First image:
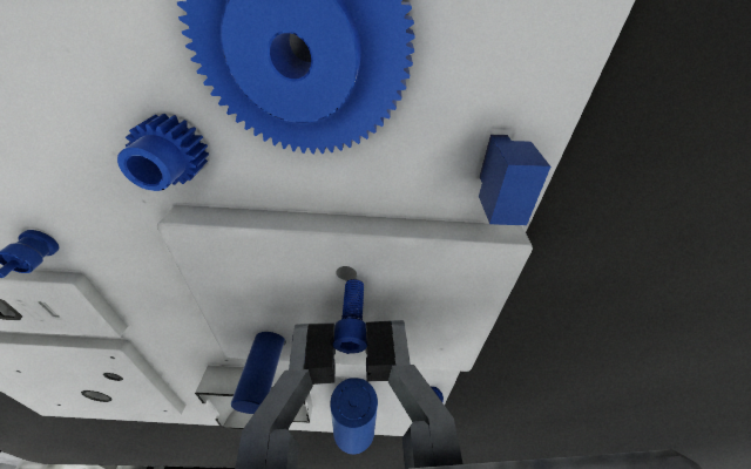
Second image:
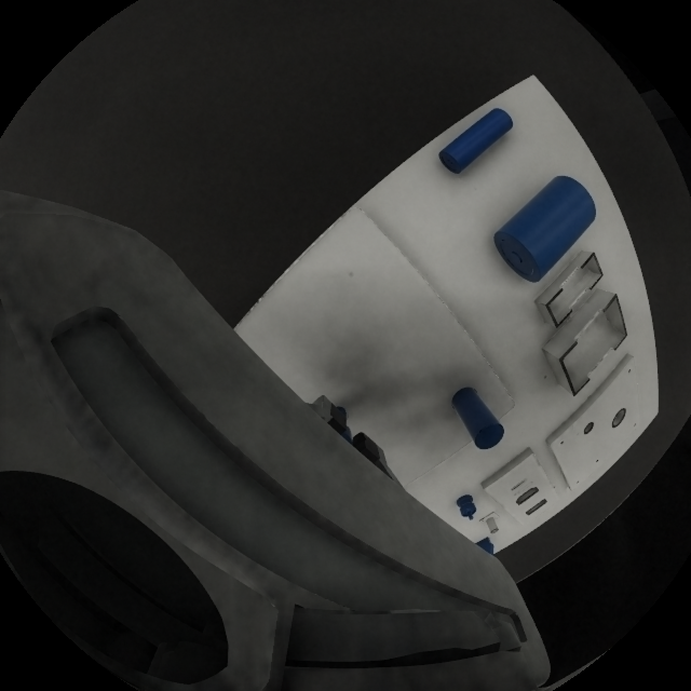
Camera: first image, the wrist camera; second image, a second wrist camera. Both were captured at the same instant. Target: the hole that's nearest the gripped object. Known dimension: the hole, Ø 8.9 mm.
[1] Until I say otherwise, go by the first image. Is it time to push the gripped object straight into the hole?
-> No. Swing the gripped object's back end 3.7° to the near side, pivoting on its leading end. Shift the gripped object 4.3 mm left and 2.4 mm to the near side. Then push it straight in.
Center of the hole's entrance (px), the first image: [346, 273]
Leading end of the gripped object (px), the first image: [354, 284]
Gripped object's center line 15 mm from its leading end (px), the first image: [352, 314]
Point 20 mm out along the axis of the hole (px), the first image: [340, 311]
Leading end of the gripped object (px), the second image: [338, 412]
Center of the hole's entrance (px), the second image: [340, 416]
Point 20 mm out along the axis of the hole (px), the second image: [339, 438]
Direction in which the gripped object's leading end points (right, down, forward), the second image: [-0.01, -0.28, 0.96]
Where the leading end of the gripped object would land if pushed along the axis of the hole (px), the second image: [338, 409]
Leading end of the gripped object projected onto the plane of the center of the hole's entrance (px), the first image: [355, 278]
